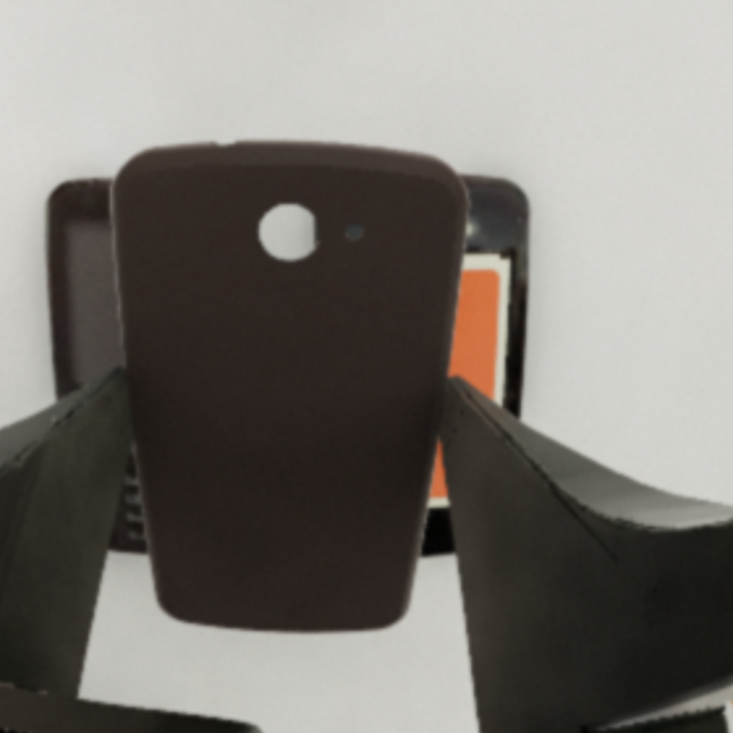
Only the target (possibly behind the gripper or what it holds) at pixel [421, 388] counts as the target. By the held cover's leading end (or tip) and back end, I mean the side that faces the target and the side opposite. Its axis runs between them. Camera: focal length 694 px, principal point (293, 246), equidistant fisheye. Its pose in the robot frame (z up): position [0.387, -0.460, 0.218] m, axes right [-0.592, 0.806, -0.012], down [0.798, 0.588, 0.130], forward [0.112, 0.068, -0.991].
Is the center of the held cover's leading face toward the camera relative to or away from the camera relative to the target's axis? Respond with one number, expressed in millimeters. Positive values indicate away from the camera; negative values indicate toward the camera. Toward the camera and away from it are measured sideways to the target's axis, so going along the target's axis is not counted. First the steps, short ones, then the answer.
Leading end at (285, 434), target at (421, 388)
Gap along the axis ≈ 60.7 mm
Pushed straight on, it lands at (289, 357)
Its miss has a component of 62.4 px toward the camera
Scale that way ≈ 3.02 px/mm
Offset = 62.4 / 3.02 = 20.7 mm
Answer: -20.7
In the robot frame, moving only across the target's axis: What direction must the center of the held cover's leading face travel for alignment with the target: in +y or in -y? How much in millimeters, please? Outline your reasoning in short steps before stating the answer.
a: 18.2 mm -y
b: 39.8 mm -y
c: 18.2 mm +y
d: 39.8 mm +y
Move right ≈ 37.8 mm, along [-0.77, 0.63, 0.00]
Move away from the camera ≈ 20.7 mm, along [0.63, 0.77, 0.00]
y: 37.8 × 0.63 + 20.7 × 0.77 = 39.8 mm
Answer: d
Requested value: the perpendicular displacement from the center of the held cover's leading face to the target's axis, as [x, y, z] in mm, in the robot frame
[-16.2, 39.9, 0.0]
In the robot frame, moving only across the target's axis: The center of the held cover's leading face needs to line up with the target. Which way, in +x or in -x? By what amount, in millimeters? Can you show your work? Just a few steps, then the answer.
Move right ≈ 37.8 mm, along [-0.77, 0.63, 0.00]
Move away from the camera ≈ 20.7 mm, along [0.63, 0.77, 0.00]
x: 37.8 × -0.77 + 20.7 × 0.63 = -16.1 mm
Answer: -x, 16.1 mm
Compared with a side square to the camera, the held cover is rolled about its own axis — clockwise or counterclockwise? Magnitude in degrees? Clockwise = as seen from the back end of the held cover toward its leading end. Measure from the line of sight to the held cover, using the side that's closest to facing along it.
counterclockwise, 2°
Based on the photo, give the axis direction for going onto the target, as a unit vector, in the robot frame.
[0.00, 0.00, -1.00]
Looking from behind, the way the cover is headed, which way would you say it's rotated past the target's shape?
Clockwise.
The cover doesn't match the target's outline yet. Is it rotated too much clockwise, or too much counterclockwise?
It's rotated too much clockwise.
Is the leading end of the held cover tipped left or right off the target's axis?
right
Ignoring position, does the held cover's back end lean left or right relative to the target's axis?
left
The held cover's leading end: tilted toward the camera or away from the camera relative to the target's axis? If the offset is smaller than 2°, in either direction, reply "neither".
toward
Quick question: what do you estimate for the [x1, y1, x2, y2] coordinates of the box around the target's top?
[334, 249, 511, 512]
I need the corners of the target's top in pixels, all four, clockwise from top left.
(334, 252), (511, 249), (495, 504), (334, 512)
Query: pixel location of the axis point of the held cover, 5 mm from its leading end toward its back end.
(284, 447)
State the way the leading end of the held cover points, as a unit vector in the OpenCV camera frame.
[0.03, -0.35, 0.94]
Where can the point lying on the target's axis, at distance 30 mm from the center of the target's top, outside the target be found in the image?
(439, 424)
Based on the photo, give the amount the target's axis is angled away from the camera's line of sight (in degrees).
22°
